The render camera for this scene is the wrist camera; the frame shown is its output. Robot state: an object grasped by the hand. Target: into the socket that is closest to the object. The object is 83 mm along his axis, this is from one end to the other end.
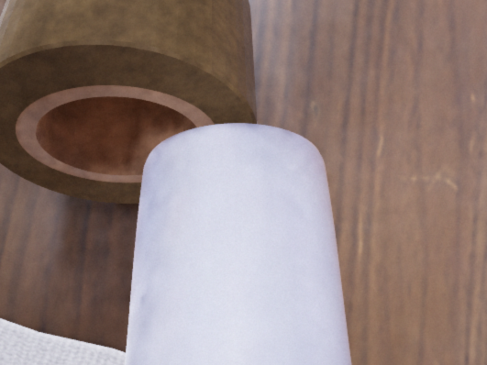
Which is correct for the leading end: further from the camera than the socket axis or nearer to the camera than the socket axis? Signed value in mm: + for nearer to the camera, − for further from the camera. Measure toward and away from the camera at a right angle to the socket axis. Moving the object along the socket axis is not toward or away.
13

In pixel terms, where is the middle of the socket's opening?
(120, 140)

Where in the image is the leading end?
(234, 165)

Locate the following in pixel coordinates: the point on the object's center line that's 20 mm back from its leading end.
(236, 263)

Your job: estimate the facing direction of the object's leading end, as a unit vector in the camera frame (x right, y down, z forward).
[-0.05, -0.78, 0.62]

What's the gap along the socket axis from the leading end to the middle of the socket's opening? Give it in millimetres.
13 mm

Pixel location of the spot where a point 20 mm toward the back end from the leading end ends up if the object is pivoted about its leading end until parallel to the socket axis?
(237, 264)

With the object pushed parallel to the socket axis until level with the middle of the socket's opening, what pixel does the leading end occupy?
(233, 112)

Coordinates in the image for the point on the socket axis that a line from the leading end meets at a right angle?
(113, 192)

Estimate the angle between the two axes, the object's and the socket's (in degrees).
0.5°
